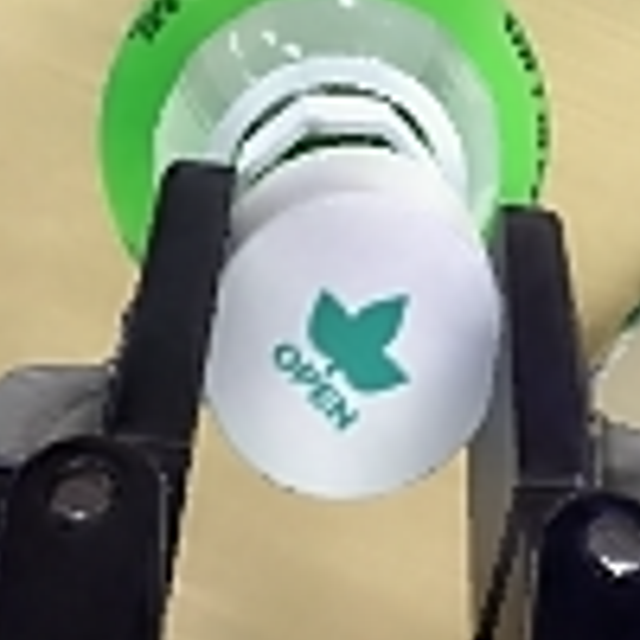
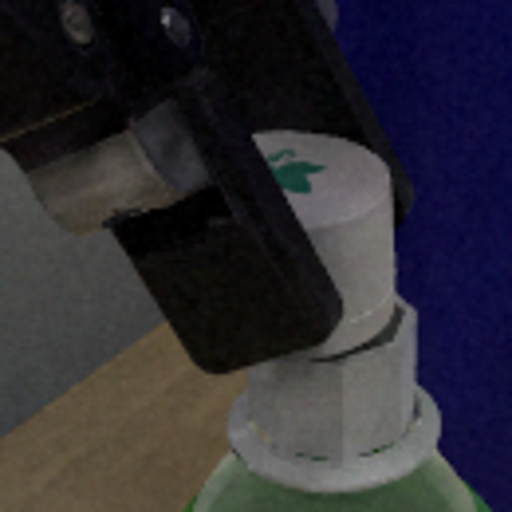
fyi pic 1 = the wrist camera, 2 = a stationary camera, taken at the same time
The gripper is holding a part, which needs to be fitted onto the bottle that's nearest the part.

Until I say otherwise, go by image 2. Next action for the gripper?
Move the part 5.7 mm right. Then push it straight on.
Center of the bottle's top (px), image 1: (338, 226)
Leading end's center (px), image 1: (348, 283)
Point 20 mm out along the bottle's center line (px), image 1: (343, 276)
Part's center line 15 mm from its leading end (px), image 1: (352, 326)
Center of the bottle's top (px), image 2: (330, 317)
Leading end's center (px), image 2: (290, 305)
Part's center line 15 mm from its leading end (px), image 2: (285, 212)
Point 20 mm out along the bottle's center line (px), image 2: (327, 193)
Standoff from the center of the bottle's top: 2.2 mm
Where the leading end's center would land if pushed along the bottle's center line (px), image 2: (291, 318)
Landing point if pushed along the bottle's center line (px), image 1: (348, 277)
